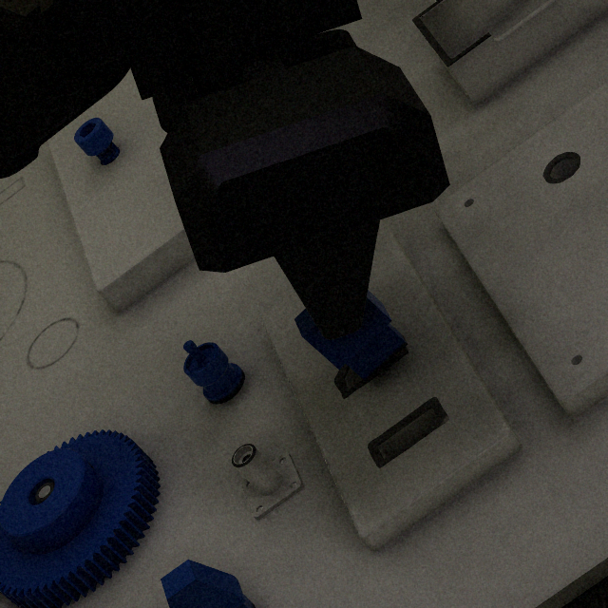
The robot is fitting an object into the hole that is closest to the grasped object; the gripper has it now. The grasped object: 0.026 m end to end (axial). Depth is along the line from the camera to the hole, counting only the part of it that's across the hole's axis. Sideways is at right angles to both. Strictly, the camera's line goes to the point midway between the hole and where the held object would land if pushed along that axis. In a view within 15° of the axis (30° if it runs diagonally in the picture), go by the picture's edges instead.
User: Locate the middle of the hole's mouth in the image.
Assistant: (368, 362)
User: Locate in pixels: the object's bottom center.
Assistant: (384, 357)
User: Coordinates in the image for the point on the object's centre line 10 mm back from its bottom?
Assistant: (361, 337)
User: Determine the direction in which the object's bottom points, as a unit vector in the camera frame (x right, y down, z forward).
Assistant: [0.67, 0.60, 0.43]
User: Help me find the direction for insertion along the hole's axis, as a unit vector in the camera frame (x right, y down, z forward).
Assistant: [0.54, 0.63, 0.56]
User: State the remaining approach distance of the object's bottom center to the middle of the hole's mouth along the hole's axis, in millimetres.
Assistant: 3 mm
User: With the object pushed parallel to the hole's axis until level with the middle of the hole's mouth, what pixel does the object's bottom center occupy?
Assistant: (389, 363)
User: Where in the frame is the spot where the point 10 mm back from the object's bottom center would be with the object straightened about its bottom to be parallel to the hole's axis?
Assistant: (366, 336)
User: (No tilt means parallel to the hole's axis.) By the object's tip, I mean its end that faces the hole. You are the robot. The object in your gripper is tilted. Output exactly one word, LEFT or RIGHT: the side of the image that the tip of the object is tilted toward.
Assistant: RIGHT
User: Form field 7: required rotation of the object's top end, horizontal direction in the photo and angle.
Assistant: Right, 7°
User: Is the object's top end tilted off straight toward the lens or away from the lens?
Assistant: Away from the lens, 8 degrees.
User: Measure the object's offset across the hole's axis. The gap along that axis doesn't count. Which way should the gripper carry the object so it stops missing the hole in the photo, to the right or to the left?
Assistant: It should carry it to the left.
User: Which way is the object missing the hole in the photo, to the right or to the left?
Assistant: It's missing it to the right.
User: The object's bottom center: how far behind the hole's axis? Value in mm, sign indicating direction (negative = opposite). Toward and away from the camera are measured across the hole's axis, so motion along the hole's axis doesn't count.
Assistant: -7
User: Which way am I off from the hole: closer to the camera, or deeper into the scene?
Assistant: Closer to the camera.
